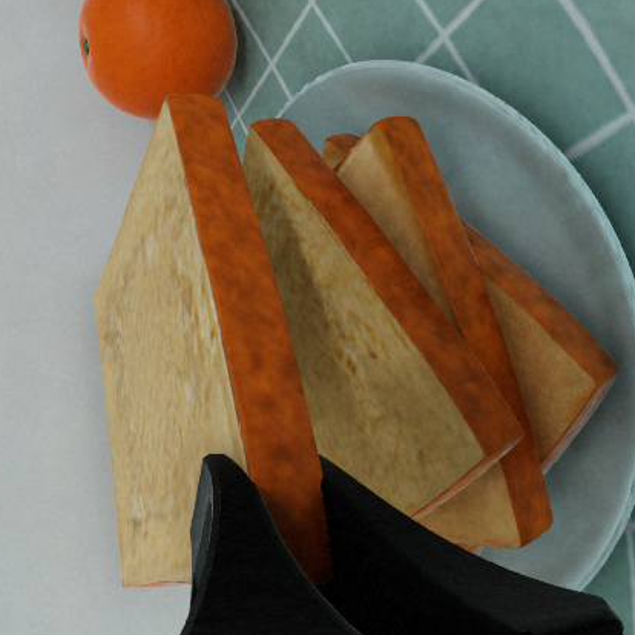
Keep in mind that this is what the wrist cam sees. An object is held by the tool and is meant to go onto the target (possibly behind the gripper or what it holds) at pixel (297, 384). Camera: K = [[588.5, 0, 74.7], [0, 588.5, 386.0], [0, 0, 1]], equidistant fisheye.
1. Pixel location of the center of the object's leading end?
(196, 381)

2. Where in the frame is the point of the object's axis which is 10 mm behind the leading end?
(162, 382)

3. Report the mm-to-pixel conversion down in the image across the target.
3.2

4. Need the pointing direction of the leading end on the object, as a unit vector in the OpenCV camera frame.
[0.99, -0.04, 0.16]

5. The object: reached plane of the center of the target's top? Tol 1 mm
No

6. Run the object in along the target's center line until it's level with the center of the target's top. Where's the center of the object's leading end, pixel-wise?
(296, 349)

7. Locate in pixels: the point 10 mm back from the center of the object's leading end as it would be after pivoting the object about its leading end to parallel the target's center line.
(164, 391)

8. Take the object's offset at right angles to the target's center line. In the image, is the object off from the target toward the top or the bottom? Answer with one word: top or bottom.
top

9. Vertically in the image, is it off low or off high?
High

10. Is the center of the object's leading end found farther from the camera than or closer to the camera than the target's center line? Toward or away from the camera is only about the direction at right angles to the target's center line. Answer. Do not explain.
Closer

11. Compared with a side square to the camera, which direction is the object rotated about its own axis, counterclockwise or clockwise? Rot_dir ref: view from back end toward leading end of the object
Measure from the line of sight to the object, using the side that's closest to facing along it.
Counterclockwise

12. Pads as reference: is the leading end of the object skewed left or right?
Right

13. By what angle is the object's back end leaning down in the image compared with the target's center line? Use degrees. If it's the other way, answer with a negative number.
-13.9

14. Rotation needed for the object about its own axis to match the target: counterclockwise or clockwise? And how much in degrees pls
Counterclockwise, 14.6°
